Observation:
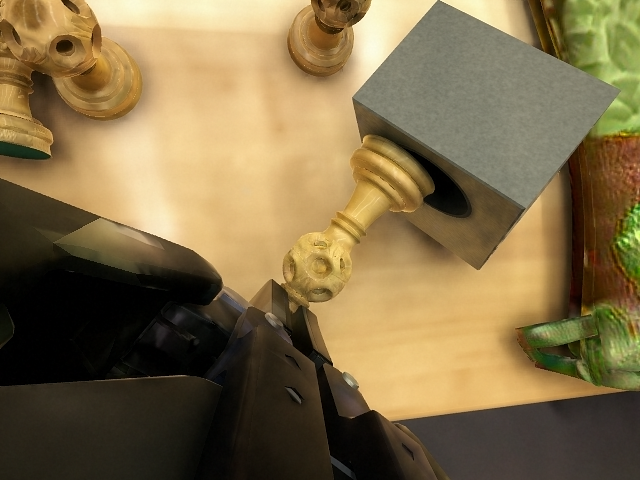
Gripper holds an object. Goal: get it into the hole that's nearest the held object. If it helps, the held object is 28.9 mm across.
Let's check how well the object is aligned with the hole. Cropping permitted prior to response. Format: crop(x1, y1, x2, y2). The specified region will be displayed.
crop(220, 70, 540, 390)
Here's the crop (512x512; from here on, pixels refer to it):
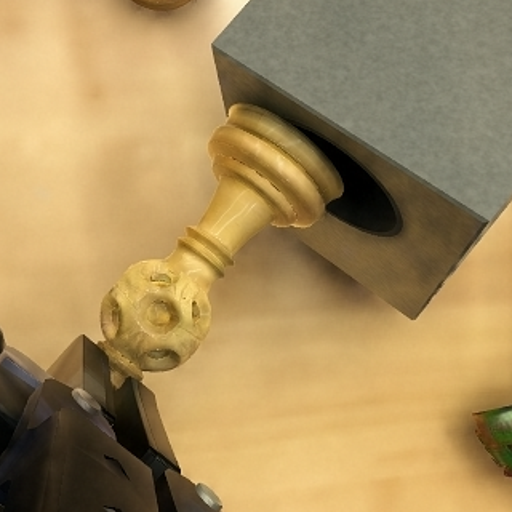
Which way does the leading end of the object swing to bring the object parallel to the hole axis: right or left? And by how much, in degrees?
Right, 1.4°
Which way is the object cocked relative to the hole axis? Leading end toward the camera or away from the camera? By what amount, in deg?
Away, 0.6°
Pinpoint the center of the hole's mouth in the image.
[327, 179]
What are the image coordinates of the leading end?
[284, 152]
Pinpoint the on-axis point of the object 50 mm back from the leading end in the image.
[130, 343]
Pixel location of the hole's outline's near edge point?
[350, 157]
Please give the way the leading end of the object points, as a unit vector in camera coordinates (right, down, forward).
[0.63, -0.77, 0.10]
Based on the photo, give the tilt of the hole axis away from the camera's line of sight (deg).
70.6°
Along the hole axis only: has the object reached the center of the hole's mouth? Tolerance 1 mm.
Yes
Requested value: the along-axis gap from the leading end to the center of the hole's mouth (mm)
0.9 mm
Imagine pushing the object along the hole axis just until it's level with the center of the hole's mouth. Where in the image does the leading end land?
[287, 149]
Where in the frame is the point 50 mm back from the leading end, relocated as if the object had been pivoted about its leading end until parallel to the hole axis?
[125, 339]
